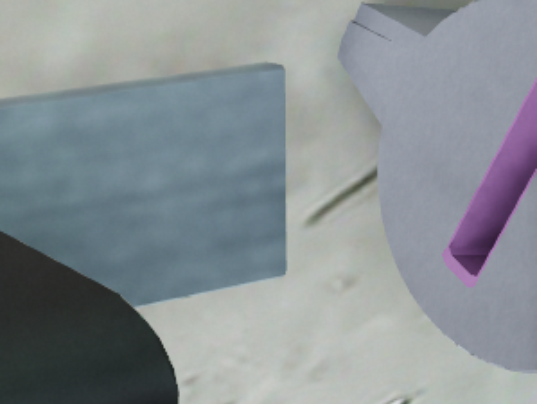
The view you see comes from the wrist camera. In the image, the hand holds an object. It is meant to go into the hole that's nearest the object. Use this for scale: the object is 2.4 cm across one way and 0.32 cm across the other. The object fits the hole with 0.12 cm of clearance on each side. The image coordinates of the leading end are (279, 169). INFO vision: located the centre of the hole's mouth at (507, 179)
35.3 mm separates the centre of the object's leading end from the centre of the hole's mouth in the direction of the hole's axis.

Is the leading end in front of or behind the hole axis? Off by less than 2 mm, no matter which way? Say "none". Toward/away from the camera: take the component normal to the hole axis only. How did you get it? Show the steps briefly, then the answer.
Leading end at (279, 169), hole at (507, 179)
Gap along the axis ≈ 35.3 mm
Pushed straight in, it lands at (524, 175)
Its miss has a component of 17.1 px toward the viewer
Scale that way ≈ 6.56 px/mm
Offset = 17.1 / 6.56 = 2.6 mm
So: In front
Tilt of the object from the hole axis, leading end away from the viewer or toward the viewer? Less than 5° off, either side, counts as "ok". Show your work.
If it were straight, the object would be seen about 52° from end-on
It's seen about 51° from end-on
Its tail end leans 52 - 51 = 1° toward the viewer, so its leading end points away from the viewer
So: ok
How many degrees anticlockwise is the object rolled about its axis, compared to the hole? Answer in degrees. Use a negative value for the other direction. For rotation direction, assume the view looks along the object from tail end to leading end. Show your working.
Across its leading end, its midline runs from (278, 62) to (280, 274)
Matched to the hole, that would run from (310, 78) to (250, 253)
So it's rolled about 25° anticlockwise
So: 25
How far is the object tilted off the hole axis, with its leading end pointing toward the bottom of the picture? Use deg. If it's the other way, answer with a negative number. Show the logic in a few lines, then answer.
Leading end at (279, 169)
30 mm back along its center line: (46, 210)
If it were straight, that would be at (38, 163)
The difference has a component of 46.7 px toward the bottom of the picture
At about 9.8 px/mm, that's 46.7 / 9.8 = 4.8 mm
Its tail end leans asin(4.8 / 30) = 9° that way, so its leading end points toward the top of the picture
So: -9
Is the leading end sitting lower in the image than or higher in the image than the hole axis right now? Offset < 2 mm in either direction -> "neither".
neither
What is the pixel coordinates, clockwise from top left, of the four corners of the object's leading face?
(268, 60), (288, 64), (289, 277), (270, 270)
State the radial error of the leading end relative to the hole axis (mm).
2.7 mm
